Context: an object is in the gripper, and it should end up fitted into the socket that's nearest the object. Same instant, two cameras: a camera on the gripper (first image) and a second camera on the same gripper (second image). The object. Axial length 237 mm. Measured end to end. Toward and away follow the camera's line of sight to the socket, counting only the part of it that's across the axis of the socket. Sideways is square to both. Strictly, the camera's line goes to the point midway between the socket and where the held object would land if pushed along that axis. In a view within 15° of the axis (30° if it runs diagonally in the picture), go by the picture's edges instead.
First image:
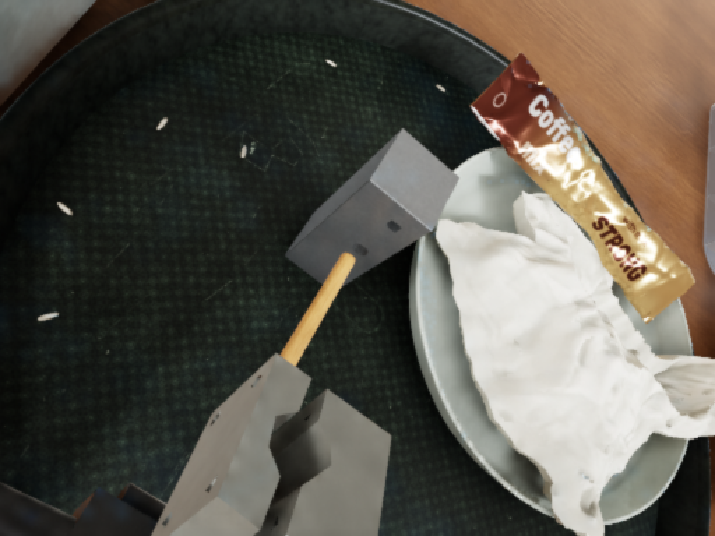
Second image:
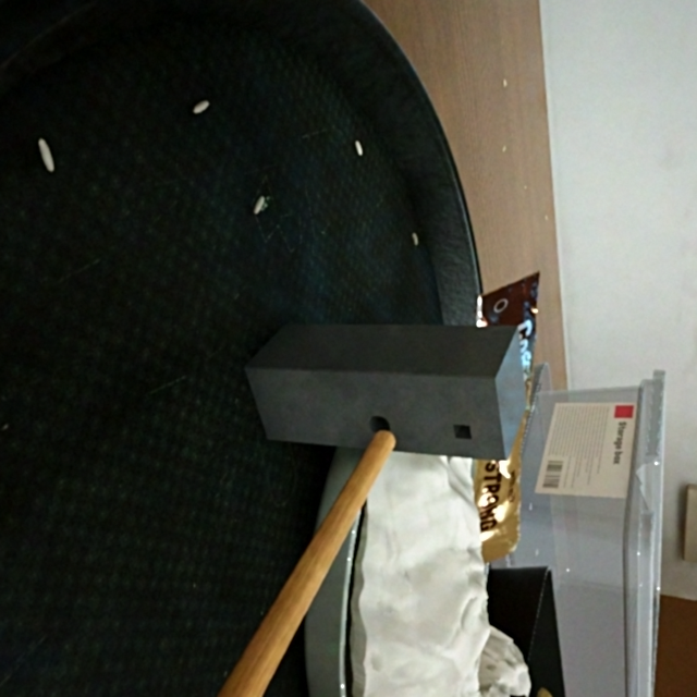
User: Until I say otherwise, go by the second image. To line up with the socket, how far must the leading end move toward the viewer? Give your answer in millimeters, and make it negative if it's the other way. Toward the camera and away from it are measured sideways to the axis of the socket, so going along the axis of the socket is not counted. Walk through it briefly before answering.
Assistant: The second image: leading end at (386, 436), socket at (379, 425)
The first image: leading end at (349, 256), socket at (360, 249)
Let g be the gap along the axis, d the offset away from the second image's camera, and s the offset to the right in the second image
s ≈ 3.2 mm
In the second image it looks 1.5 mm out along the axis: 0.69 g + 0.72 d - 0.01 s = 1.5
In the first image it looks -2.0 mm across the axis (right is positive): 0.66 d + 0.75 s = -2.0
Solving: g = 9.2 mm, d = -6.7 mm
Answer: -6.7
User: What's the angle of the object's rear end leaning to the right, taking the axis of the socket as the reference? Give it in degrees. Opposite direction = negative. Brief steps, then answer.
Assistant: Leading end at (386, 436)
50 mm back along its center line: (299, 589)
If it were straight, that would be at (298, 588)
The difference has a component of 2.4 px to the right
At about 5.04 px/mm, that's 2.4 / 5.04 = 0.5 mm
Its rear end leans asin(0.5 / 50) = 1° that way, so its leading end points to the left
Answer: +1
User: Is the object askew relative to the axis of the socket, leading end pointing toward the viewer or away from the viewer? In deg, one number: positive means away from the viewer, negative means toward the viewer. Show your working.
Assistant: If it were straight, the object would be seen about 44° from end-on
It's seen about 45° from end-on
Its rear end leans 45 - 44 = 1° away from the viewer, so its leading end points toward the viewer
Answer: -1
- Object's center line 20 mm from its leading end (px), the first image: (322, 301)
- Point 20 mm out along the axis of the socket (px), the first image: (335, 291)
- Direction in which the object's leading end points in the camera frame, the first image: [0.43, -0.74, 0.52]
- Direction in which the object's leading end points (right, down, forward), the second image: [0.39, -0.51, 0.76]
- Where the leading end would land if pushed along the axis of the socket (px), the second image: (398, 416)
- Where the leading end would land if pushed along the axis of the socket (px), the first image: (360, 237)
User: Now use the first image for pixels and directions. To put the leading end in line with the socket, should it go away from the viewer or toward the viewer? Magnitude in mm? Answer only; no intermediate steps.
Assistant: 7.1 mm away
